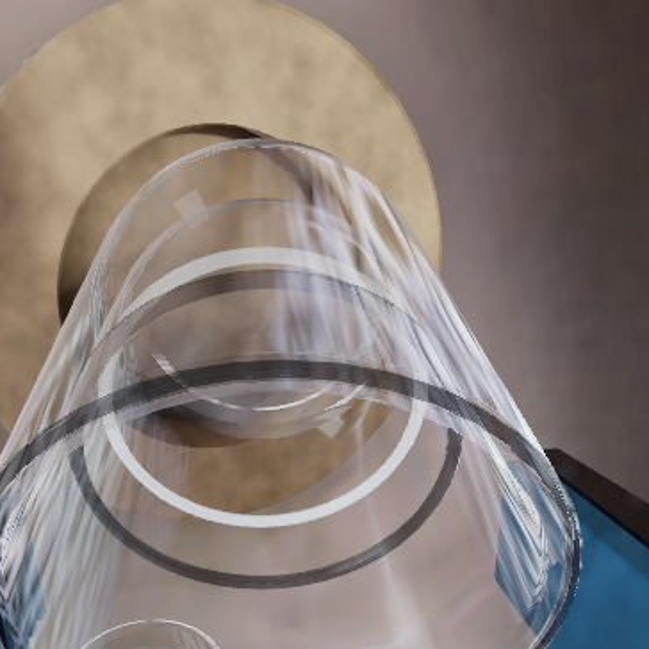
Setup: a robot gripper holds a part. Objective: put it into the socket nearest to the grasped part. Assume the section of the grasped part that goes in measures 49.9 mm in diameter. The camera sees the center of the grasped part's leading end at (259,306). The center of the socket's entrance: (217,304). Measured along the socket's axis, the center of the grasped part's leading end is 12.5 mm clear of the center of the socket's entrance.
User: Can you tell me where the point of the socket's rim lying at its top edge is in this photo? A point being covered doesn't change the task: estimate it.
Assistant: (211,123)
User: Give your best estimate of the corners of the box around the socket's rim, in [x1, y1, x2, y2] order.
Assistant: [58, 123, 360, 447]
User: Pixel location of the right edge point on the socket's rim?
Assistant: (361,293)
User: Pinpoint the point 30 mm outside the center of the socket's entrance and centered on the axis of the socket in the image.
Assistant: (271,361)
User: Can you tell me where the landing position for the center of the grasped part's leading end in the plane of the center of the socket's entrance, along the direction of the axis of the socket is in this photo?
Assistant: (237,287)
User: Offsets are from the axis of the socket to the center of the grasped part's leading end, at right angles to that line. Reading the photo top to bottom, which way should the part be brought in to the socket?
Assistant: Toward the bottom
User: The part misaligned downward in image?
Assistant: No
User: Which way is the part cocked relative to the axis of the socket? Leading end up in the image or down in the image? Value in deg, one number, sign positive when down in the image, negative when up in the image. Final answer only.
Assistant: -14
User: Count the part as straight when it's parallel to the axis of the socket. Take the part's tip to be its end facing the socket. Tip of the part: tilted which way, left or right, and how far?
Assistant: 15° to the right
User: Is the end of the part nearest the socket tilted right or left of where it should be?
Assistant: right
